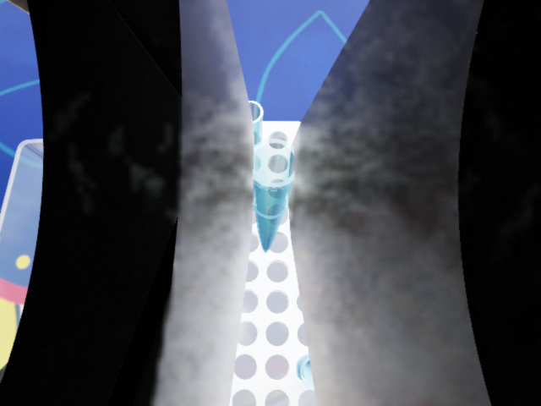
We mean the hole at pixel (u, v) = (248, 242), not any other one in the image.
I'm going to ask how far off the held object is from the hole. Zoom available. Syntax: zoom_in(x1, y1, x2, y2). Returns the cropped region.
zoom_in(230, 180, 330, 280)
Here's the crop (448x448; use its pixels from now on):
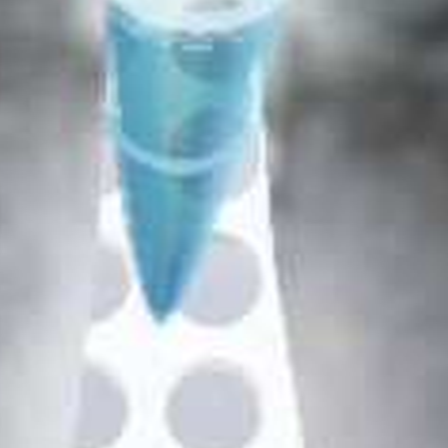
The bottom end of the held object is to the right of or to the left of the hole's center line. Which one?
right
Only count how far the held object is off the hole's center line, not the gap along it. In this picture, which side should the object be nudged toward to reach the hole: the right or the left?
It should be nudged toward the left.
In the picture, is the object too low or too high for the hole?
It's too low in the picture.
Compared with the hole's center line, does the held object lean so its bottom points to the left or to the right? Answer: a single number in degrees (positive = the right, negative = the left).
-1.1
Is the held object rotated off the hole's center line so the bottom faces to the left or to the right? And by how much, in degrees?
left, 1.1°
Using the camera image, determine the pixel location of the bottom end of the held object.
[160, 319]
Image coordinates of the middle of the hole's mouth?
[82, 277]
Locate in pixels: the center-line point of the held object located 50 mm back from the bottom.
[179, 105]
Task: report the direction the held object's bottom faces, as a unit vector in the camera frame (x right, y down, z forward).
[-0.03, 0.34, 0.94]
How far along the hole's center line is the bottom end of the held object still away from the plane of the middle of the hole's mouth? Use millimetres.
Unclear when looking along the axis: about 0 to 15 mm. A look from the side would help.
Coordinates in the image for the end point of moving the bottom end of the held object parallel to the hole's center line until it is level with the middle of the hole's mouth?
[160, 326]
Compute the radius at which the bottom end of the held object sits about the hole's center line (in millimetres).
7.4 mm
